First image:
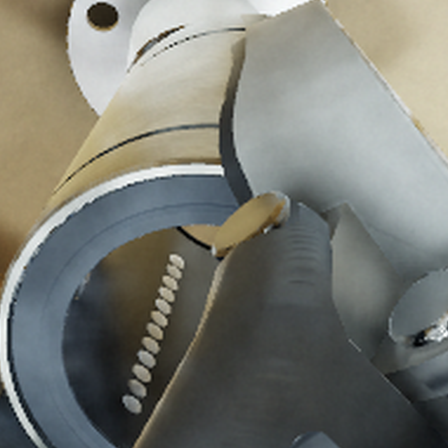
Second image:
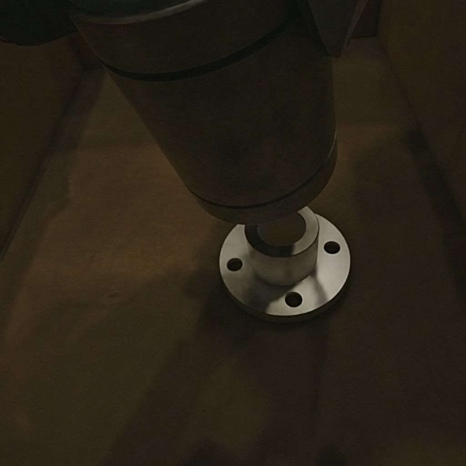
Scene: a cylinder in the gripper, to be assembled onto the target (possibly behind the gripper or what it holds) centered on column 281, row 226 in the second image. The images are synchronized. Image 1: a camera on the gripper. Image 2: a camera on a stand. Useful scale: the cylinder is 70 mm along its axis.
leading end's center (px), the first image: (252,159)
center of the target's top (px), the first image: (198,91)
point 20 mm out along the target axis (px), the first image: (197,145)
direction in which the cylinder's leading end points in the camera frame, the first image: [0.08, -0.21, 0.98]
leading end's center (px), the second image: (258,158)
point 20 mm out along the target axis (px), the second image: (278,189)
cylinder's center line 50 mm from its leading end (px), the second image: (211,24)
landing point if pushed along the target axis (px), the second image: (264,212)
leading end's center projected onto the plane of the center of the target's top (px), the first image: (247,81)

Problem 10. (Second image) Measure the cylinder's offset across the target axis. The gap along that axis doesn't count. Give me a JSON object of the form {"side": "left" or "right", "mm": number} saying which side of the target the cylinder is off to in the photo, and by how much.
{"side": "left", "mm": 5.9}

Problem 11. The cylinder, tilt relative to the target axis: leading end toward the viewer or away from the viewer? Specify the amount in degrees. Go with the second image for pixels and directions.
away, 11°

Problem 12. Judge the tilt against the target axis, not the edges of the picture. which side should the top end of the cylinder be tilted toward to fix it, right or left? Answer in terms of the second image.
right

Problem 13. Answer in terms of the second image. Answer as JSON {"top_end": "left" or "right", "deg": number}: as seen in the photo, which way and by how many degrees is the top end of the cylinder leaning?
{"top_end": "left", "deg": 8}

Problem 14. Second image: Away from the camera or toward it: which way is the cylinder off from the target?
away

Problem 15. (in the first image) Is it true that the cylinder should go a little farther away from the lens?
Yes

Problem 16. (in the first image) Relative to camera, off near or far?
Near
